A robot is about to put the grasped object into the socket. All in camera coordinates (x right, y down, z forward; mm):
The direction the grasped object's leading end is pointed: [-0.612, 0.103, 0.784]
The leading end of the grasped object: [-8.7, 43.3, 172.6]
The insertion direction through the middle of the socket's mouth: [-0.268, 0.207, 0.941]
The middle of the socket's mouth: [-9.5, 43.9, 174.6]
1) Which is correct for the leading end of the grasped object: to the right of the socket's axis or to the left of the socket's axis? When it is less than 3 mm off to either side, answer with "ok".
ok

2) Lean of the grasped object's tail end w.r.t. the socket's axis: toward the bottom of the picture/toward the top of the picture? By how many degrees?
down, 4°

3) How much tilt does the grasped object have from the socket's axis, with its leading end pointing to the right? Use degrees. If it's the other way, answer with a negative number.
-22

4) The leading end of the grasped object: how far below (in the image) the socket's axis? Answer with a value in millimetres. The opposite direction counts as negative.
-0.2
